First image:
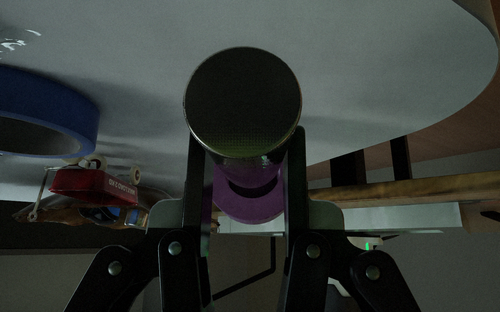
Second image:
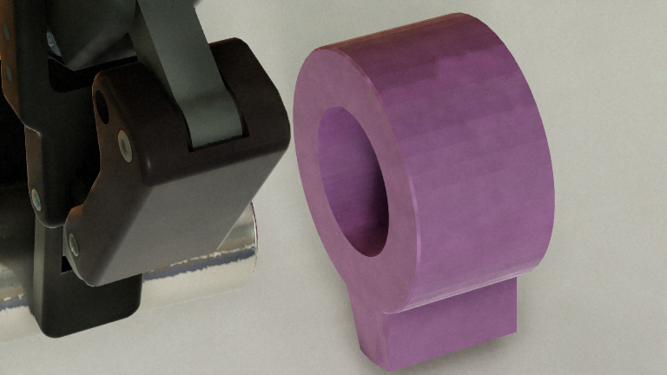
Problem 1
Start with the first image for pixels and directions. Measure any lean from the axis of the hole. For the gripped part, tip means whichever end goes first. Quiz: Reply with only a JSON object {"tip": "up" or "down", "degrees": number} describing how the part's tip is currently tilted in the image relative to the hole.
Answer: {"tip": "up", "degrees": 5}
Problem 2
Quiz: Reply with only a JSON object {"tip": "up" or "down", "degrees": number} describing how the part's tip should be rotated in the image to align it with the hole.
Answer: {"tip": "down", "degrees": 5}
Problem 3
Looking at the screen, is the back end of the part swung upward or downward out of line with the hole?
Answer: downward
